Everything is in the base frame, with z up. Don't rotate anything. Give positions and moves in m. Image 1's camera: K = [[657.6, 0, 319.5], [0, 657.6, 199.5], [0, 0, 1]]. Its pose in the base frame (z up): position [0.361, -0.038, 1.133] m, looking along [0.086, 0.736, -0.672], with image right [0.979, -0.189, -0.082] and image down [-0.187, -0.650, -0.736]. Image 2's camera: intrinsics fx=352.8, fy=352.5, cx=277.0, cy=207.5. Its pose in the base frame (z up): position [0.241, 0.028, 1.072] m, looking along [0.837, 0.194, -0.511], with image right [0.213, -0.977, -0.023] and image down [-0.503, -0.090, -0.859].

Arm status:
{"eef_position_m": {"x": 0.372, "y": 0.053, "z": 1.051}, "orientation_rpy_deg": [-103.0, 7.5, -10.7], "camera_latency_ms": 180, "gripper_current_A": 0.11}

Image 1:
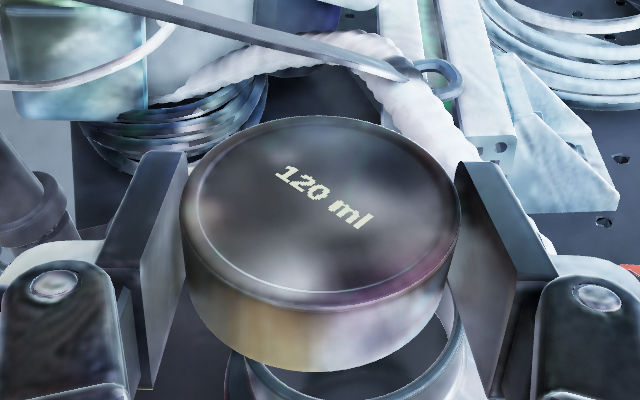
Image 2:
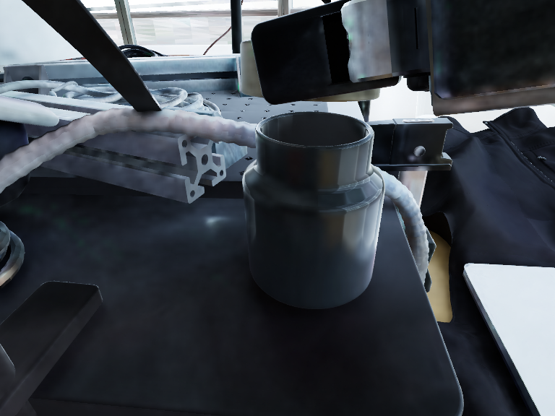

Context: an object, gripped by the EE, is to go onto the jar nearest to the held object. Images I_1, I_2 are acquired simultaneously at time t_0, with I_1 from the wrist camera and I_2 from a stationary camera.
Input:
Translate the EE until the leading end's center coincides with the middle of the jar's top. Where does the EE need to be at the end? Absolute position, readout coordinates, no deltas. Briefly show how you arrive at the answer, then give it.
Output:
Now at {"x": 0.372, "y": 0.053, "z": 1.051}
Move by {"x": 0.005, "y": -0.001, "z": -0.013}
x: 0.372 + 0.005 = 0.377
y: 0.053 - 0.001 = 0.052
z: 1.051 - 0.013 = 1.038
=> {"x": 0.377, "y": 0.052, "z": 1.038}

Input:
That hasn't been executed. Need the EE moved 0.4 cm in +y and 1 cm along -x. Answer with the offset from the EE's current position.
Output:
{"x": -0.010, "y": 0.004, "z": 0.000}

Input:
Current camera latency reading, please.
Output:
180 ms
